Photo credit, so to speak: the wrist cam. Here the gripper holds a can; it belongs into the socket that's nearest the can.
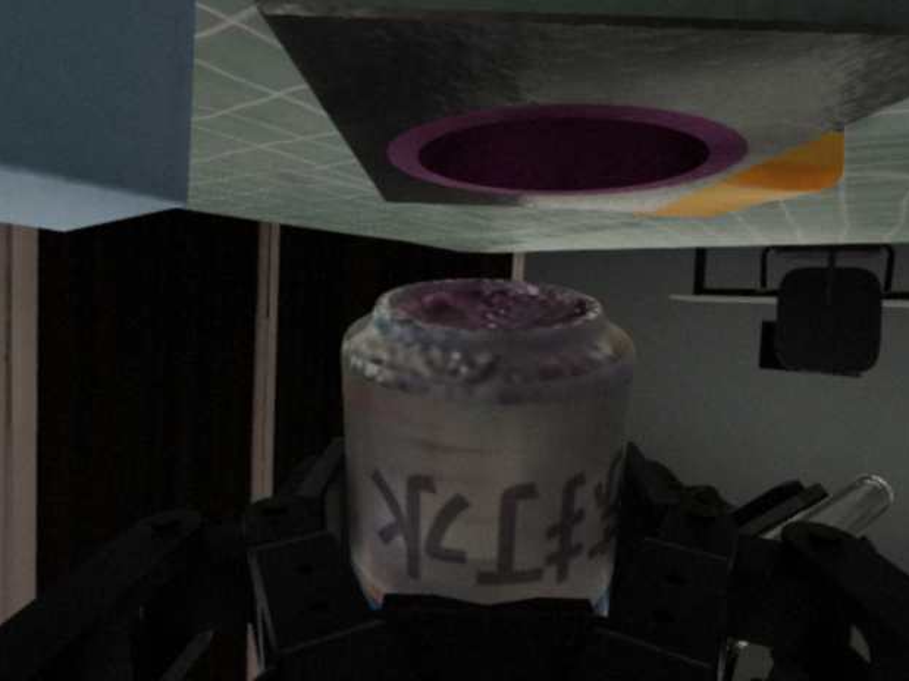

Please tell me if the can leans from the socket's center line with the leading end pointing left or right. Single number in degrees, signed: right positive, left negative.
0

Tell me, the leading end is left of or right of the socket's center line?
left

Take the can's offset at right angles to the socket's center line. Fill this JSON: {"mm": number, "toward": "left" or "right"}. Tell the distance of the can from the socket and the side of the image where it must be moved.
{"mm": 14, "toward": "right"}

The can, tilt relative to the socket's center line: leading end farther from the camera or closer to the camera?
closer

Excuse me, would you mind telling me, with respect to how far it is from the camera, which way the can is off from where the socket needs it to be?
Too near the camera

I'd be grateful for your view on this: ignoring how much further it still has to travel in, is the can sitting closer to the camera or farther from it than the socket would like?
closer

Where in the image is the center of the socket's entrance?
x=556, y=163

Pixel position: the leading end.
x=487, y=299

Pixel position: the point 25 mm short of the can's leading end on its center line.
x=484, y=403

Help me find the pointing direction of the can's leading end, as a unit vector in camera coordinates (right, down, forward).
[0.01, -0.96, -0.28]

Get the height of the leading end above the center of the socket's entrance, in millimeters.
34

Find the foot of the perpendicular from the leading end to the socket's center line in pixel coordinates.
x=549, y=302

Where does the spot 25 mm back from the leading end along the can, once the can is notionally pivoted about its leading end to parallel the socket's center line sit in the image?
x=483, y=411

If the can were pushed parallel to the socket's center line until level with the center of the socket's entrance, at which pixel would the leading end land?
x=494, y=145

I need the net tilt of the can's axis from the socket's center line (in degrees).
14
